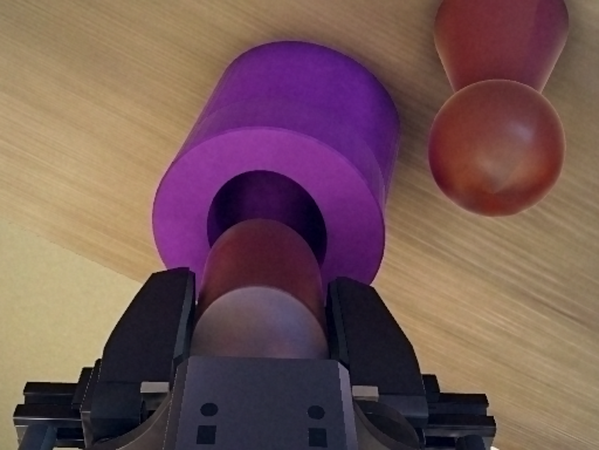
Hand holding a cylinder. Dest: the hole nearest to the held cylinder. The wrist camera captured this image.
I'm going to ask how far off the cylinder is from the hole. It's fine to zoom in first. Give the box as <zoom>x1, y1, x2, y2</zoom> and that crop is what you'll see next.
<zoom>70, 80, 440, 450</zoom>
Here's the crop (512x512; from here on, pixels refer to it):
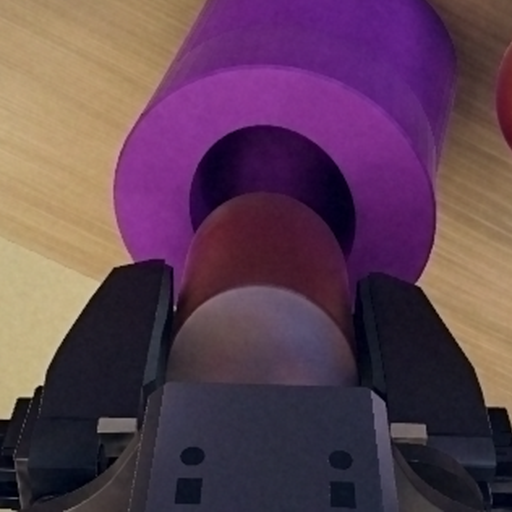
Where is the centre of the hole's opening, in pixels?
[272, 217]
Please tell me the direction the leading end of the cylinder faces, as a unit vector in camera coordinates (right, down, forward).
[-0.03, -0.40, 0.92]
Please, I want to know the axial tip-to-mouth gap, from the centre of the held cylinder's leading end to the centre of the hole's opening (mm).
5 mm
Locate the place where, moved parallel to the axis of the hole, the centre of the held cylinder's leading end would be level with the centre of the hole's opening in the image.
[270, 270]
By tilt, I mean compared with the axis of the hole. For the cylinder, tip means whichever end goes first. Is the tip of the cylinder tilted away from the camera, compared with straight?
Yes
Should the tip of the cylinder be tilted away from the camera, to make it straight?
No
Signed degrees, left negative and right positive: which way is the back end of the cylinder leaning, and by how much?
+6°
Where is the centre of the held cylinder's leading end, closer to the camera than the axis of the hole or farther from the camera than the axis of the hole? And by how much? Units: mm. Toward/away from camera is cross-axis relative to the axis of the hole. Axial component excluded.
Farther, 13 mm
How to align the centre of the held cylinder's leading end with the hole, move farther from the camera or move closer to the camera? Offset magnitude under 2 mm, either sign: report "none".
Closer
